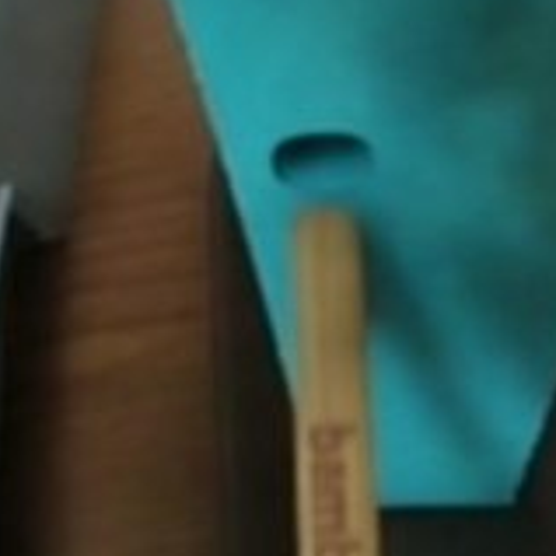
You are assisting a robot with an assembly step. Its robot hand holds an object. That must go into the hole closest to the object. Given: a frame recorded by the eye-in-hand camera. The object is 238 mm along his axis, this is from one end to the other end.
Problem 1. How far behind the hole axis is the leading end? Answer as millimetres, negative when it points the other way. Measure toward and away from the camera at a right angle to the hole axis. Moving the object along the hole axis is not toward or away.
8.5
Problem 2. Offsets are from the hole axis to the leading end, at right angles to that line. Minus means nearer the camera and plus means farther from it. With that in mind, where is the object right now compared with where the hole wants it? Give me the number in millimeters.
+8.5 mm
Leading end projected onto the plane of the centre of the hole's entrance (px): [322, 208]
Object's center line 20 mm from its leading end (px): [331, 360]
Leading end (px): [323, 217]
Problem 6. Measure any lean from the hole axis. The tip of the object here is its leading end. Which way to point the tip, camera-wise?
Away from the camera.
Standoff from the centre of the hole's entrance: 1.4 mm
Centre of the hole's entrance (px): [322, 161]
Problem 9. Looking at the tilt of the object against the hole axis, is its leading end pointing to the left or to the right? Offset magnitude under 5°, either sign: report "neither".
neither
